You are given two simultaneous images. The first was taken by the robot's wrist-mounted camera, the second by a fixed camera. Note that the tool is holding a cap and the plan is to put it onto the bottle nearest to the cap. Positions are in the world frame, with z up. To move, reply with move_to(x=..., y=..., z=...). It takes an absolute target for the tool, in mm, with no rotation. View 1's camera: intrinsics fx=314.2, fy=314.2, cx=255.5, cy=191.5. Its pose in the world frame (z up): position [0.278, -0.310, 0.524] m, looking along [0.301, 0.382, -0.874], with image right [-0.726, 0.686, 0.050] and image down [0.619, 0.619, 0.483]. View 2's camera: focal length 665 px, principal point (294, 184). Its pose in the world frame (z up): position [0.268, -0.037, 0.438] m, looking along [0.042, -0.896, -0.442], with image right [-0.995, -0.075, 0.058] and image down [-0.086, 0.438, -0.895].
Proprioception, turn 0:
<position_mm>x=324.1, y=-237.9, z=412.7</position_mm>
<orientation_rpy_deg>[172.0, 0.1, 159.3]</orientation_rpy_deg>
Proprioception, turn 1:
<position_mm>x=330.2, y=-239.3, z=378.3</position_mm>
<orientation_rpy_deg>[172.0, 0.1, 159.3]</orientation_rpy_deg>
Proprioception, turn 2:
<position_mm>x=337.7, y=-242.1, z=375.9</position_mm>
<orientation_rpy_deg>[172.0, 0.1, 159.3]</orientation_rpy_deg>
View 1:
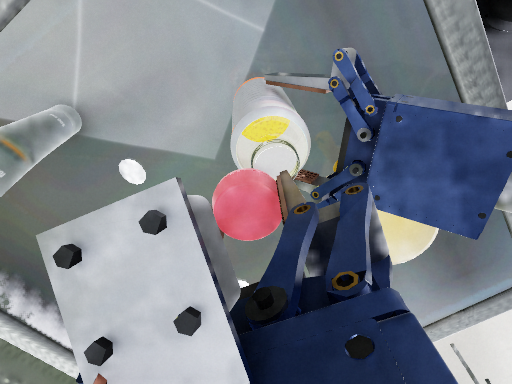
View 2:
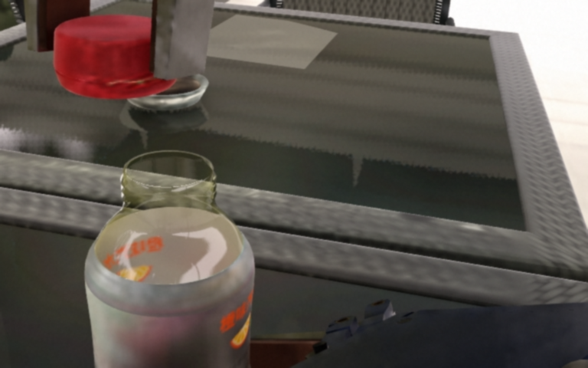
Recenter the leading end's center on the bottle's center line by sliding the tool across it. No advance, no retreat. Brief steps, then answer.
Now at x=337.7, y=-242.1, z=375.9
Move by x=-18.0, y=8.6, z=0.0
x: 337.7 - 18.0 = 319.7
y: -242.1 + 8.6 = -233.5
z: 375.9 + 0.0 = 375.9
So: move_to(x=319.7, y=-233.5, z=375.9)

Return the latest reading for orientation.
[172.0, 0.1, 159.3]

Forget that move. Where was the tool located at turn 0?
x=324.1, y=-237.9, z=412.7

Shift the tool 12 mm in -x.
move_to(x=325.7, y=-242.1, z=375.9)
